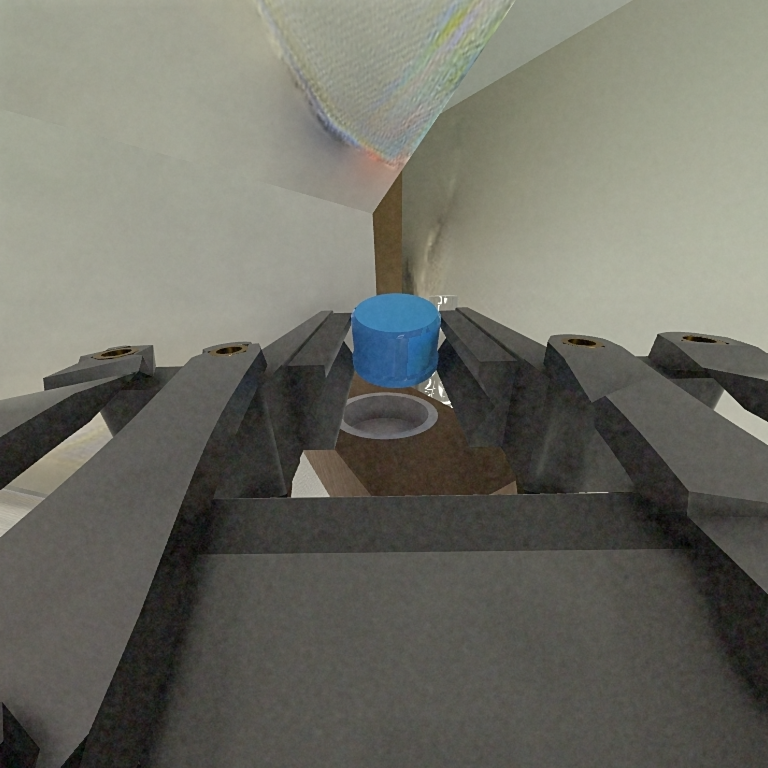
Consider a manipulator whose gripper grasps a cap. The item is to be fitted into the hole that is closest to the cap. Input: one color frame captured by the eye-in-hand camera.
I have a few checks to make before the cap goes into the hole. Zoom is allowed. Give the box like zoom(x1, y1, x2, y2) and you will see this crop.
zoom(240, 290, 490, 540)
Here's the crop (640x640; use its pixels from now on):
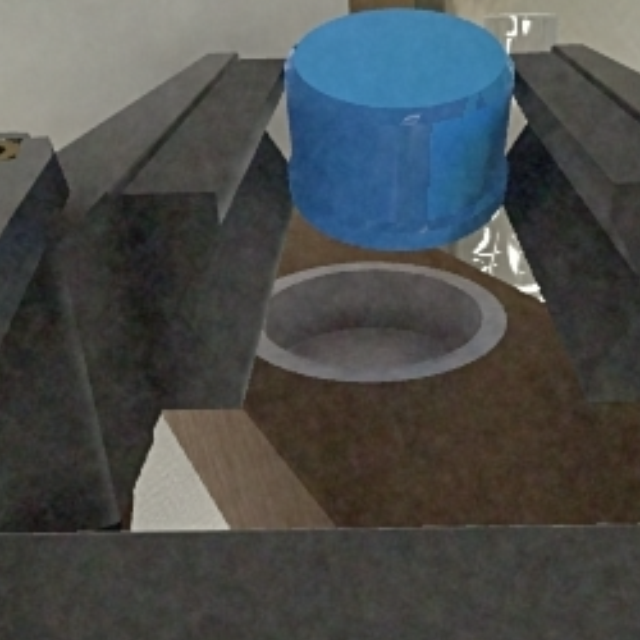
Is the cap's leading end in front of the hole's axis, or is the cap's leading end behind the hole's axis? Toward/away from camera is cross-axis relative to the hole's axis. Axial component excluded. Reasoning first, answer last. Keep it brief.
Leading end at (397, 179), hole at (371, 311)
Gap along the axis ≈ 24.3 mm
Pushed straight in, it lands at (396, 322)
Its miss has a component of 10.9 px toward the viewer
Scale that way ≈ 2.67 px/mm
Offset = 10.9 / 2.67 = 4.1 mm
Final answer: In front
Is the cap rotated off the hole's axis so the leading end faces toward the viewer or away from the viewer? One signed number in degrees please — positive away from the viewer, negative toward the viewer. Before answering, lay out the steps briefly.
If it were straight, the cap would be seen about 75° from end-on
It's seen about 54° from end-on
Its tail end leans 75 - 54 = 21° toward the viewer, so its leading end points away from the viewer
Final answer: 21
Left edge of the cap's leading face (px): (290, 179)
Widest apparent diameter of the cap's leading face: 216 px
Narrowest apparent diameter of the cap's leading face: 129 px
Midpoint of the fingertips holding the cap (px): (395, 126)
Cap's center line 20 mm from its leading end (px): (398, 58)
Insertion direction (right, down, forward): [0.01, 0.94, 0.34]
